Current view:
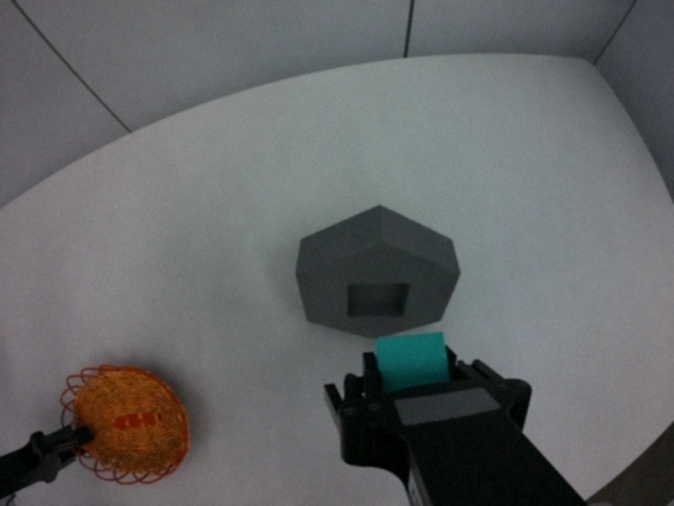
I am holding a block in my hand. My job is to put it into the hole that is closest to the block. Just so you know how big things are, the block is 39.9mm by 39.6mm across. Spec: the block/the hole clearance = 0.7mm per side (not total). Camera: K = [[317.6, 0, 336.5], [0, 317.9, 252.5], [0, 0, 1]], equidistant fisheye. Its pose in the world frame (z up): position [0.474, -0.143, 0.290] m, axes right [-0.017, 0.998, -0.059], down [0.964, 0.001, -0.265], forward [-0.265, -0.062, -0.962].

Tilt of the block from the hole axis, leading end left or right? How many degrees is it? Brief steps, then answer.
Leading end at (406, 342)
20 mm back along its center line: (409, 373)
If it were straight, that would be at (408, 371)
The difference has a component of 1.4 px right
At about 1.63 px/mm, that's 1.4 / 1.63 = 0.9 mm
Its back end leans asin(0.9 / 20) = 3° that way, so its leading end points left
Answer: 3° left
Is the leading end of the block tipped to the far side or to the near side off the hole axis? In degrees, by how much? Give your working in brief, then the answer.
If it were straight, the block would be seen about 65° from end-on
It's seen about 78° from end-on
Its back end leans 78 - 65 = 13° to the far side, so its leading end points to the near side
Answer: 13° to the near side
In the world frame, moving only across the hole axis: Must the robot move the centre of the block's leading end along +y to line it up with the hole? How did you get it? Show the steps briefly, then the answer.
Move right ≈ -17.5 mm, along [-0.06, 0.99, 0.11]
Move to the far side ≈ -2.7 mm, along [0.44, 0.12, -0.89]
y: -17.5 × 0.99 + -2.7 × 0.12 = -17.6 mm
Answer: no
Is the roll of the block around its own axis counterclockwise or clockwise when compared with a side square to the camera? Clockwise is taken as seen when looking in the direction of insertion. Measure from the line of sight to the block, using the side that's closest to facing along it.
clockwise
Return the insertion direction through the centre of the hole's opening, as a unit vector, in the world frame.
[-0.90, 0.00, -0.44]
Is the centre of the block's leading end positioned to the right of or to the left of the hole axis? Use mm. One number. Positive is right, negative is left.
17.5
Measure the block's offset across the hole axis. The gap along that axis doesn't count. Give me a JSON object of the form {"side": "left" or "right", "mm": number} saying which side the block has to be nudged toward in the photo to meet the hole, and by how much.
{"side": "left", "mm": 17.5}
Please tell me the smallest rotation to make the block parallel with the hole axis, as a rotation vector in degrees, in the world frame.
[2, -13, -4]
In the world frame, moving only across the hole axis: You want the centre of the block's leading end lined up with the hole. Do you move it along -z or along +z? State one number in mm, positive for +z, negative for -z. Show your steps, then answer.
Move right ≈ -17.5 mm, along [-0.06, 0.99, 0.11]
Move to the far side ≈ -2.7 mm, along [0.44, 0.12, -0.89]
z: -17.5 × 0.11 + -2.7 × -0.89 = 0.5 mm
Answer: 0.5
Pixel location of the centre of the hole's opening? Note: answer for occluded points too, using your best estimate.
(376, 301)
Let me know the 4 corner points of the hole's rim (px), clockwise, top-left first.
(346, 283), (411, 283), (403, 316), (347, 316)
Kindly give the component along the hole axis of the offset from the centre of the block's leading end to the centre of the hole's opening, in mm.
30.9
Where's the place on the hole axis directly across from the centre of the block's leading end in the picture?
(378, 342)
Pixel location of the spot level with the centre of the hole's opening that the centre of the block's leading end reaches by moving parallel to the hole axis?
(402, 301)
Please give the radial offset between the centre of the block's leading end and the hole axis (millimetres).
17.7
